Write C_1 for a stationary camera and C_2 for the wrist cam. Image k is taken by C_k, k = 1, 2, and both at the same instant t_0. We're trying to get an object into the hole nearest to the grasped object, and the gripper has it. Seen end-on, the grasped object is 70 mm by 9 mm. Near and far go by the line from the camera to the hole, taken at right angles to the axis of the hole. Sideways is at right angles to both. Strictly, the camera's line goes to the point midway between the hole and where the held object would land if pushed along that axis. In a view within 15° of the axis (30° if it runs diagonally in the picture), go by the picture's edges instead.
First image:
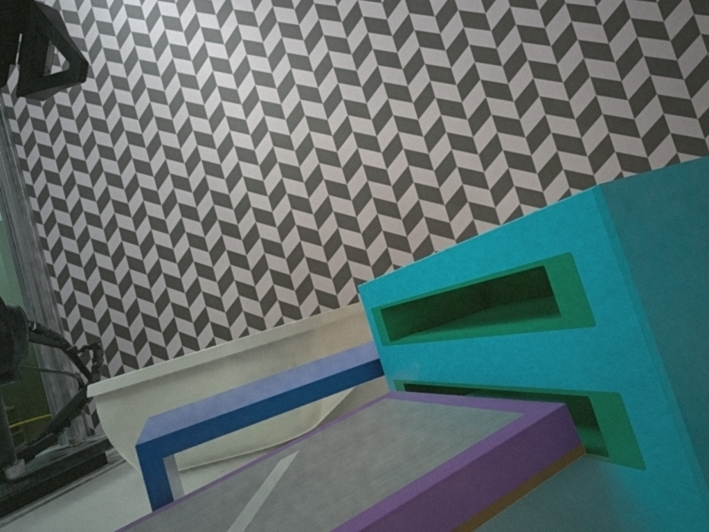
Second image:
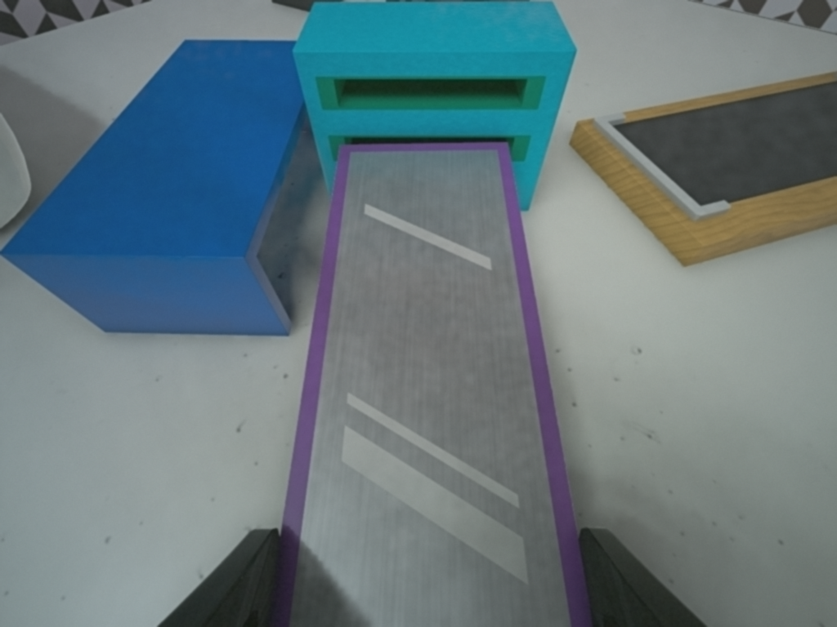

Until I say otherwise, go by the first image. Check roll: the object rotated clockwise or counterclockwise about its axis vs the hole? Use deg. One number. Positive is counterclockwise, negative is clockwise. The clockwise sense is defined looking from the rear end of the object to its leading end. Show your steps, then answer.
Across its leading end, its midline runs from (455, 394) to (470, 431)
Matched to the hole, that would run from (455, 394) to (470, 431)
So it's rolled about 0°
=> 0
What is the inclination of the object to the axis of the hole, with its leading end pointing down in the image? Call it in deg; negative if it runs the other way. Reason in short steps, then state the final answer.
Leading end at (463, 413)
30 mm back along its center line: (351, 476)
If it were straight, that would be at (346, 464)
The difference has a component of 13.0 px down in the image
At about 5.13 px/mm, that's 13.0 / 5.13 = 2.5 mm
Its rear end leans asin(2.5 / 30) = 5° that way, so its leading end points up in the image
=> -5
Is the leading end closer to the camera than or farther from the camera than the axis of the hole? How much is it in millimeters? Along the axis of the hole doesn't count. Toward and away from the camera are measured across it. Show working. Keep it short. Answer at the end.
The first image: leading end at (463, 413), hole at (476, 409)
The second image: leading end at (423, 152), hole at (428, 148)
Let g be the gap along the axis, d the offset away from the first image's camera, and s the offset downward in the first image
s ≈ -0.5 mm
In the first image it looks 3.1 mm out along the axis: 0.87 g + 0.49 d = 3.1
In the second image it looks -2.3 mm across the axis (right is positive): -0.97 d + 0.26 s = -2.3
Solving: g = 2.3 mm, d = 2.2 mm
=> Farther, 2.2 mm
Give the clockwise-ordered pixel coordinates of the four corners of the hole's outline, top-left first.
(403, 383), (588, 396), (609, 457), (413, 417)
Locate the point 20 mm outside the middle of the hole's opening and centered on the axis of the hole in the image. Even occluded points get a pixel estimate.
(401, 442)
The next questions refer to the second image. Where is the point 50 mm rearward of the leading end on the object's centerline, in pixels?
(424, 244)
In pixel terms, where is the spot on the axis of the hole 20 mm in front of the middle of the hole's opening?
(429, 178)
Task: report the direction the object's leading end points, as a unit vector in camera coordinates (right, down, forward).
[0.00, -0.88, 0.48]
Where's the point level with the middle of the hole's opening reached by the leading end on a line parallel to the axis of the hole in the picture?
(423, 148)
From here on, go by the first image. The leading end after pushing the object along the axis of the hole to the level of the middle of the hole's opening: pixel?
(471, 409)
